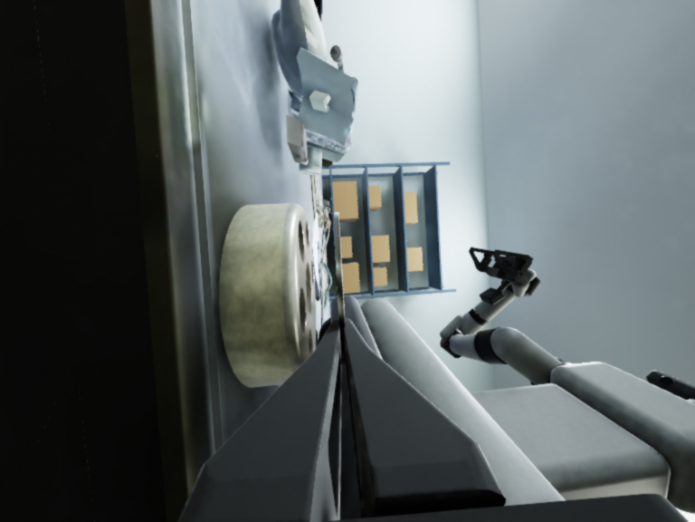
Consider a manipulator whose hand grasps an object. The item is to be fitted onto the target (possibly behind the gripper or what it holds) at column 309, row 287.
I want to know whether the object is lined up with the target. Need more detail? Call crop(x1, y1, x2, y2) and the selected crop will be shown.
crop(120, 100, 480, 460)
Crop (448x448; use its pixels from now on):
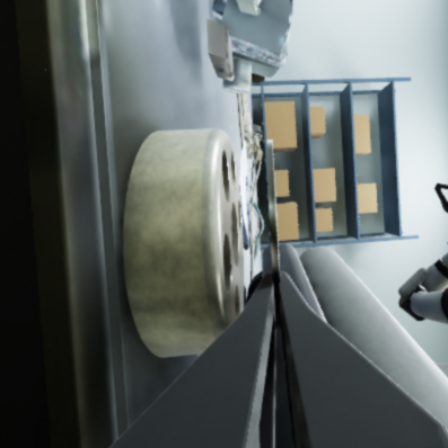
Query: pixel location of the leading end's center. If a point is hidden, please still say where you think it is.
(272, 231)
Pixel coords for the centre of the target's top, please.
(235, 233)
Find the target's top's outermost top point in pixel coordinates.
(230, 137)
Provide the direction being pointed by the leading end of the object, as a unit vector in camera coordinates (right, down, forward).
[-1.00, 0.06, -0.03]
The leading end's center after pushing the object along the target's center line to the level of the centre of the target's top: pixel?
(235, 233)
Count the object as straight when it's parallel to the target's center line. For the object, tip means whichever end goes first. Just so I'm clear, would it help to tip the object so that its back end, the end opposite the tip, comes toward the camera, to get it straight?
No
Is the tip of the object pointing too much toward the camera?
No
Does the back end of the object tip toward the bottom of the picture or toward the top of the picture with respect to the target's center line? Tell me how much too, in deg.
Down, 1°
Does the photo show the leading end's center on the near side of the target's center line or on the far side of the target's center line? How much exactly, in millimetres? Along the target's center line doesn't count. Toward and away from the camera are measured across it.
Hard to tell from this view: somewhere between 4 mm to the near side and 20 mm to the far side. I'd look again from closer, or from another side.
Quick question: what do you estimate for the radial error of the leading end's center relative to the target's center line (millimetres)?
1 mm
